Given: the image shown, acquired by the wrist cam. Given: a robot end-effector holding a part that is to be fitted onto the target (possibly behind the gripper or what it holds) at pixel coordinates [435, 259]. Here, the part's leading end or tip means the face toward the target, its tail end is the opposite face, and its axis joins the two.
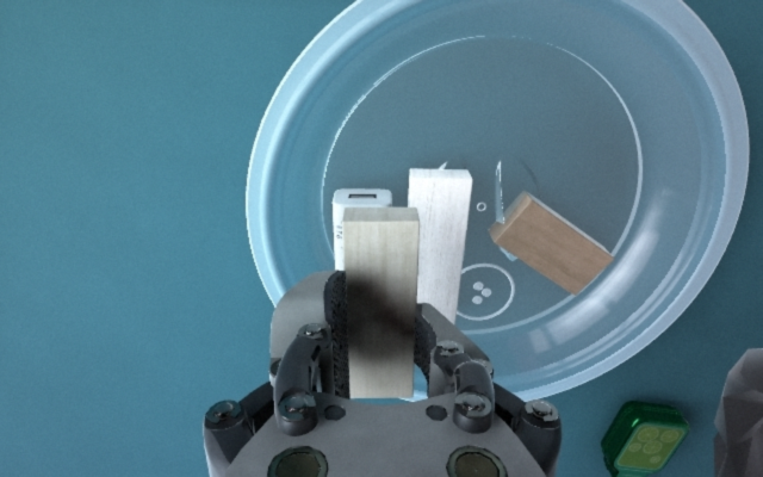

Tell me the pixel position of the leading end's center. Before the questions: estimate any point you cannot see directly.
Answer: (380, 299)
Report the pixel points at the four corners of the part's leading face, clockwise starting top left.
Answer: (343, 207), (417, 206), (410, 376), (350, 376)
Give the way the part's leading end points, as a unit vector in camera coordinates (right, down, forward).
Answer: [-0.01, -0.44, 0.90]
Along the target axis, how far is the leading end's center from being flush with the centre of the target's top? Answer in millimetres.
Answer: 37.9 mm
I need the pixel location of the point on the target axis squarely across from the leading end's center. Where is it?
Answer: (444, 301)
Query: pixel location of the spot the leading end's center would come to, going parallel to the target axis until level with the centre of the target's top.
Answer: (380, 258)
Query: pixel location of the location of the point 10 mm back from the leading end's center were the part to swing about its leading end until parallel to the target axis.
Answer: (380, 313)
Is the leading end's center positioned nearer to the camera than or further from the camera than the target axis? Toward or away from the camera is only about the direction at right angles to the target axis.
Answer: nearer
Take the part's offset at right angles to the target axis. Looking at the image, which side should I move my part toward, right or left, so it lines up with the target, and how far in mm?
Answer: Right, 28.5 mm
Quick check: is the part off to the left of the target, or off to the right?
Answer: It's off to the left.
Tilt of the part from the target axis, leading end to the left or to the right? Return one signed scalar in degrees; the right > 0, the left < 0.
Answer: -0.5
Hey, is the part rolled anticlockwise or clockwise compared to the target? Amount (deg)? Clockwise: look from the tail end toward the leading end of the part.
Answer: anticlockwise, 1.5°
